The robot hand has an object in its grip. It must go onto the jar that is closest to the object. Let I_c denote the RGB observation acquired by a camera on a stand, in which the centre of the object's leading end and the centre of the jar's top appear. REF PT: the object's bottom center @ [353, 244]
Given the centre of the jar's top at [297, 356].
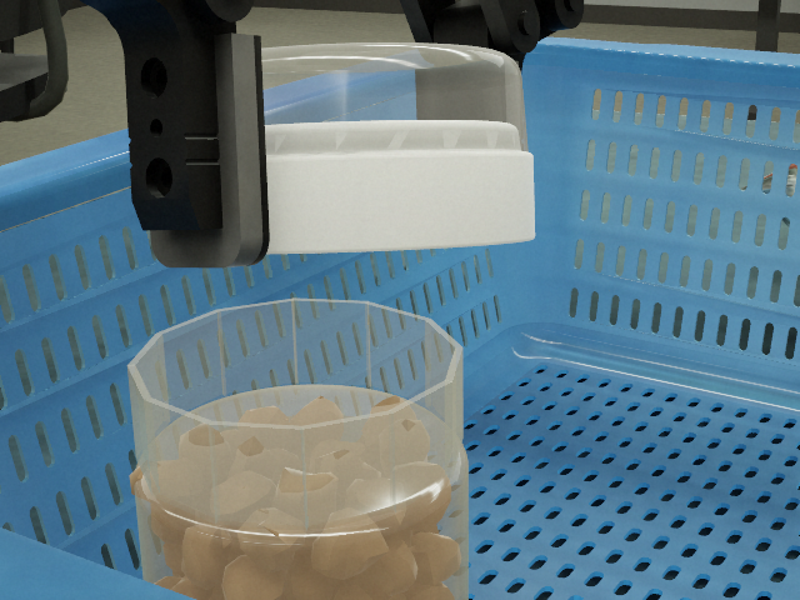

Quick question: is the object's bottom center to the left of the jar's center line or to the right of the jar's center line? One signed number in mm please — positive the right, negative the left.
+11.4
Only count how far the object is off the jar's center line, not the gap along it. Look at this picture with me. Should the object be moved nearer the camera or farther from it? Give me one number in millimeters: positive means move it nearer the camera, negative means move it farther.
+12.4 mm
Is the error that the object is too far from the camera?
Yes
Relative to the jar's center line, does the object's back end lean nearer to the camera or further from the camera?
further
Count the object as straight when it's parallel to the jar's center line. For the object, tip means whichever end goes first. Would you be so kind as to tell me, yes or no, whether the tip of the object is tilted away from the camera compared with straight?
No
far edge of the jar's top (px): [298, 298]
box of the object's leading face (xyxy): [172, 236, 533, 254]
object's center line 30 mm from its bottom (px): [348, 85]
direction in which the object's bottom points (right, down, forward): [0.03, 1.00, 0.08]
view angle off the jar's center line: 67 degrees
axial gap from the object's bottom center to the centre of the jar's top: 17.3 mm
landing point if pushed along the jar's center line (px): [356, 328]
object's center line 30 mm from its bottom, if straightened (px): [349, 87]
